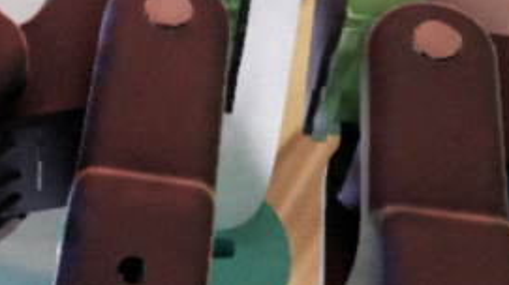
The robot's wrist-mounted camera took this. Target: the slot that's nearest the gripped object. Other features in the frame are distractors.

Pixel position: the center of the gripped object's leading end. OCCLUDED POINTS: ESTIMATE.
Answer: (209, 227)
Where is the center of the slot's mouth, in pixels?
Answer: (175, 244)
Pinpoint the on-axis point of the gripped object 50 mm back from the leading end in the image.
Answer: (252, 22)
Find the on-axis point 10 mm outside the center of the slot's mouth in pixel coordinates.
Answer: (182, 205)
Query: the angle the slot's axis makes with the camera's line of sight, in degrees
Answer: 39°
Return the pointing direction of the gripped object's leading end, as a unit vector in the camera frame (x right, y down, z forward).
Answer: [-0.05, 0.63, 0.77]
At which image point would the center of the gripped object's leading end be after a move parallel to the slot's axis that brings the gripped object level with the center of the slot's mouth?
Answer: (209, 231)
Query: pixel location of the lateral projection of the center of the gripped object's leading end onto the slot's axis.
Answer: (176, 240)
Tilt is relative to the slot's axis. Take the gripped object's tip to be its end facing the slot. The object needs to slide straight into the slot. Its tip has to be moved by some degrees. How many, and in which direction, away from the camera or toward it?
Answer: 5 degrees, toward the camera.
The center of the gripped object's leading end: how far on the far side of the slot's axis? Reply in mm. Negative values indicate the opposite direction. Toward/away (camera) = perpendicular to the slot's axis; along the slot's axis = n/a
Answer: 4.1
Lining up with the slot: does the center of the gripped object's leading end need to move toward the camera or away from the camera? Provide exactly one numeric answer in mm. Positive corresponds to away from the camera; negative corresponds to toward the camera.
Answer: -4.1
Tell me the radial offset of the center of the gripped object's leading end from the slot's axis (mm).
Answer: 6.4 mm
